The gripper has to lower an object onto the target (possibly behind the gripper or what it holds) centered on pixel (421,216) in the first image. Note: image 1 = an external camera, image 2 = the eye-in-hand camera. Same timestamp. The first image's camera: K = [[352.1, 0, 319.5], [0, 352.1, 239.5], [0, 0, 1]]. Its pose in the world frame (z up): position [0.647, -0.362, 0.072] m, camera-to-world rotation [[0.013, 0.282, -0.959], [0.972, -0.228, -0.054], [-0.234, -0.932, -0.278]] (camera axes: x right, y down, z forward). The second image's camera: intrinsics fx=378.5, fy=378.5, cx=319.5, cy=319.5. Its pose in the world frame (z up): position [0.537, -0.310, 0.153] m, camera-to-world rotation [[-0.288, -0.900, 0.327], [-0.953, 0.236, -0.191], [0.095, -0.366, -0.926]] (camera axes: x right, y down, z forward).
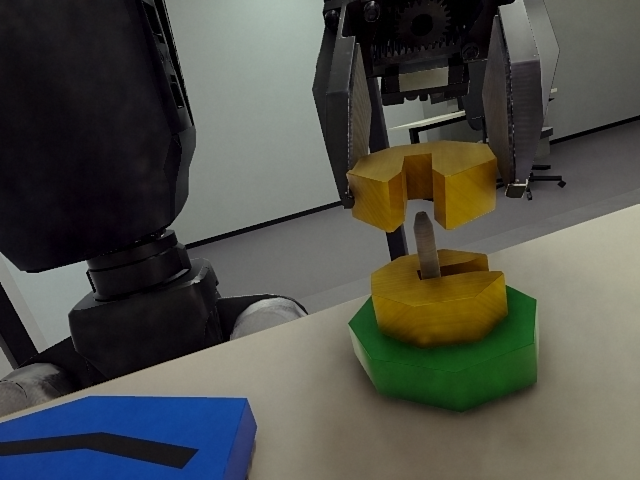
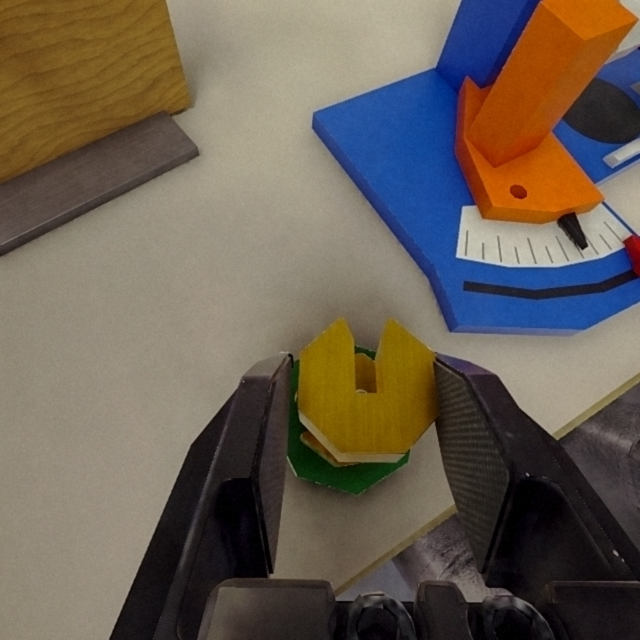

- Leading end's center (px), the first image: (420, 203)
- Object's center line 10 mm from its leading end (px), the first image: (418, 169)
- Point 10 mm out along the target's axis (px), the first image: (415, 181)
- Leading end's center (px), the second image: (364, 395)
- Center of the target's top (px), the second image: (362, 396)
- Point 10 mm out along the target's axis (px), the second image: (370, 390)
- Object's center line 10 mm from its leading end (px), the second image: (368, 383)
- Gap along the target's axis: 3.6 mm
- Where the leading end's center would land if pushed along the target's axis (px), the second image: (361, 397)
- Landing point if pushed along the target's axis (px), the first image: (422, 215)
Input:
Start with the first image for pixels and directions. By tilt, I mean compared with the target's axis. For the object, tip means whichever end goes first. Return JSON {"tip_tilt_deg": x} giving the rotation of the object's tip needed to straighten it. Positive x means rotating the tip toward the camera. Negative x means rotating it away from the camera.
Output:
{"tip_tilt_deg": 8}
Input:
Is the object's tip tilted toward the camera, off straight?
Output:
No.
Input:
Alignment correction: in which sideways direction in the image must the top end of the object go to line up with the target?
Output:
Left
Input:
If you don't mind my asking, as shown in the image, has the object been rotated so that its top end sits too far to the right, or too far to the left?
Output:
Its top end sits 5° too far to the right.
